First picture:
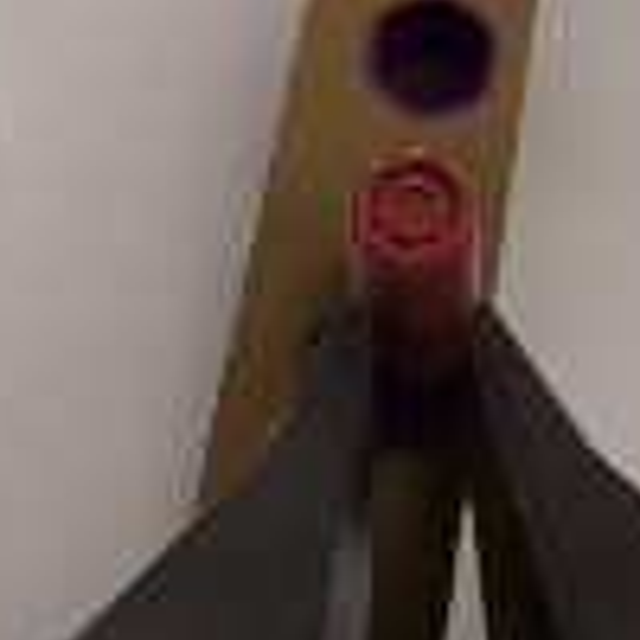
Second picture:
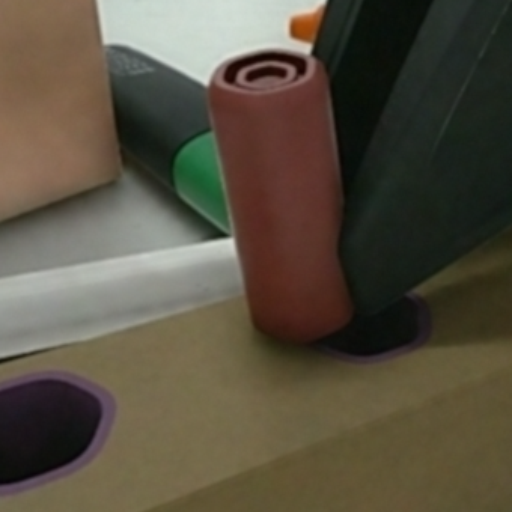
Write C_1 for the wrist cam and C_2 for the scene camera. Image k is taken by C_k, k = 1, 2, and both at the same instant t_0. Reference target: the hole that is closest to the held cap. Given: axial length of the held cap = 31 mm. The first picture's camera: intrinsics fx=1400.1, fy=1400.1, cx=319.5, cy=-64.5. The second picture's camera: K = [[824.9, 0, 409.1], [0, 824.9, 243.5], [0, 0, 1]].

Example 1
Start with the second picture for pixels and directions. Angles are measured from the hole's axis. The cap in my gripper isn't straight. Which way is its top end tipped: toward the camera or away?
Toward the camera.
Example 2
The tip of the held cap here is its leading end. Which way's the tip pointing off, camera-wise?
Away from the camera.
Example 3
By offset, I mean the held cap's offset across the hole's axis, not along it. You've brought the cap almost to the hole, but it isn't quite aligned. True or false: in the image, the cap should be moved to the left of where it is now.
False
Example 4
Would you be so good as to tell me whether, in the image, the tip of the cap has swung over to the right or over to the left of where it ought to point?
It has swung 6° over to the right.
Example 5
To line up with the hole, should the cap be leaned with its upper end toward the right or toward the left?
Its upper end should be leaned toward the right.
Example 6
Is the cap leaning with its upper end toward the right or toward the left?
Its upper end is leaning toward the left.
